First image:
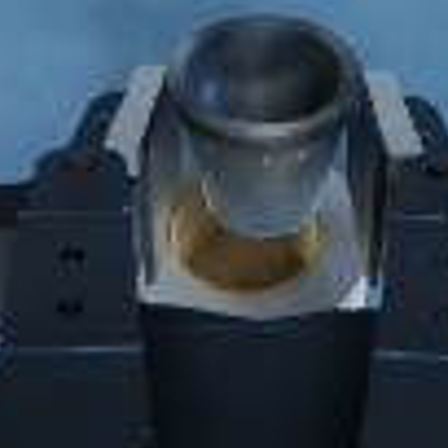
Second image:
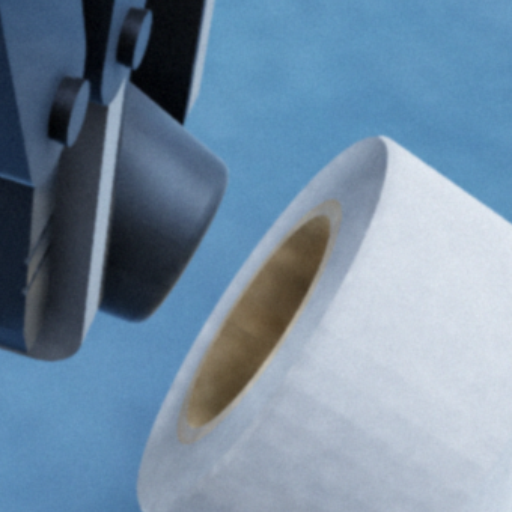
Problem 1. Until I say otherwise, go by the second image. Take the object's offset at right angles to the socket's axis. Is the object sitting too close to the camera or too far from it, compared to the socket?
Too far
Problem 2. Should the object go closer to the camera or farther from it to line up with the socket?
Closer
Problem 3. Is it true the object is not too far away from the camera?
No
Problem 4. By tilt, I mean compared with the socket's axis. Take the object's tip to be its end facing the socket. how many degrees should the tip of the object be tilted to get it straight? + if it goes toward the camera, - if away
-3°
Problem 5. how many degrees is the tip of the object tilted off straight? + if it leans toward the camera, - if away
+3°
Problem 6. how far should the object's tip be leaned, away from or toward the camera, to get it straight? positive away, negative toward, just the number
+3°
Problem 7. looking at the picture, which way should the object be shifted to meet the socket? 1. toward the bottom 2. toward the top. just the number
1
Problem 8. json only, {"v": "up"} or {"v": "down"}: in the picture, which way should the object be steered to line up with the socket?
{"v": "down"}
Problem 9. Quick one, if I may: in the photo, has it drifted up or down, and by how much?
Up, 3 mm
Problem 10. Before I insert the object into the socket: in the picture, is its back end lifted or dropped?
Dropped
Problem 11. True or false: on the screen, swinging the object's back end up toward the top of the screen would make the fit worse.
False
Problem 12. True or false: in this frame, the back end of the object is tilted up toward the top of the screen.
False
